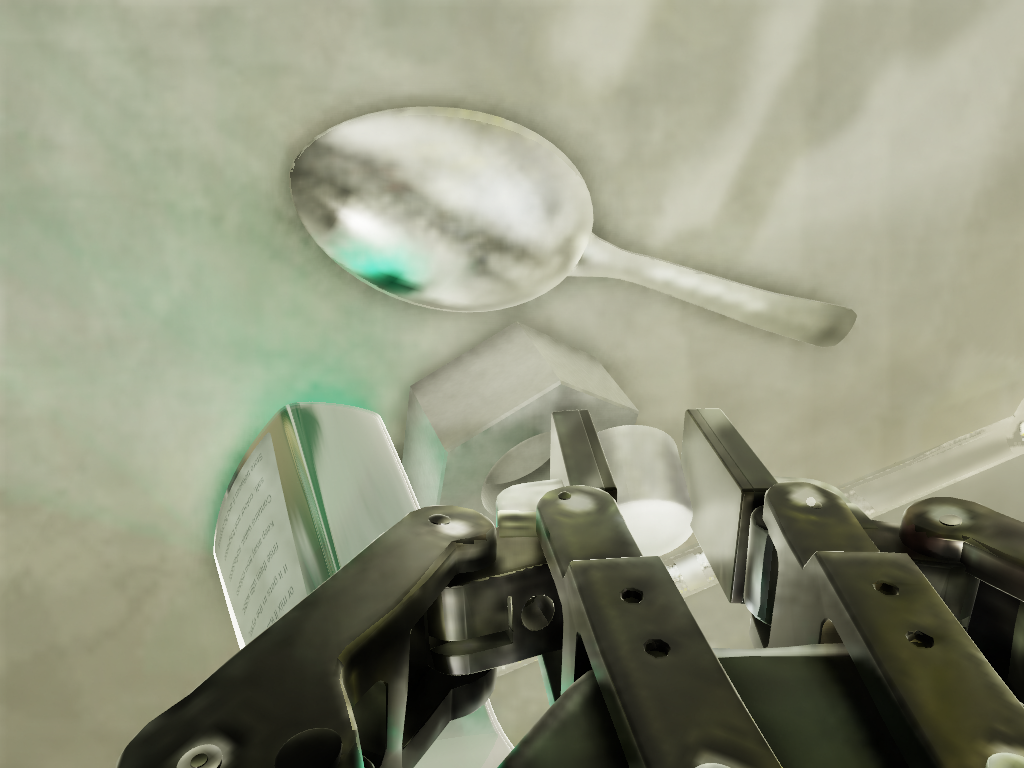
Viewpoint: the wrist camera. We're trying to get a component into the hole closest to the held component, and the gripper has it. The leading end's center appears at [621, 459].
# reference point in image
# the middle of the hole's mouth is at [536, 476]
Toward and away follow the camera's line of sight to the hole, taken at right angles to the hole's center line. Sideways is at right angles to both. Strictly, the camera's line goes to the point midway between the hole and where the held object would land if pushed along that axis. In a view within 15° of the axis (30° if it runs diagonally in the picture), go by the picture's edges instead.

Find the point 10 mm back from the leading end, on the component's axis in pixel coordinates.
[630, 499]
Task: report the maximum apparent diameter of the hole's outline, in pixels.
121
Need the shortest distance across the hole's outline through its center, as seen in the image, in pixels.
70
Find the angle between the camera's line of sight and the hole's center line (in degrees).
55
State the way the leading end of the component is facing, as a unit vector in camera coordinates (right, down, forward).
[-0.09, -0.74, 0.66]
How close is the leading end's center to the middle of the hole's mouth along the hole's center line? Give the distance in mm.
6.4 mm
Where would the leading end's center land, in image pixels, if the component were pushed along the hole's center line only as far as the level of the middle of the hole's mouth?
[606, 439]
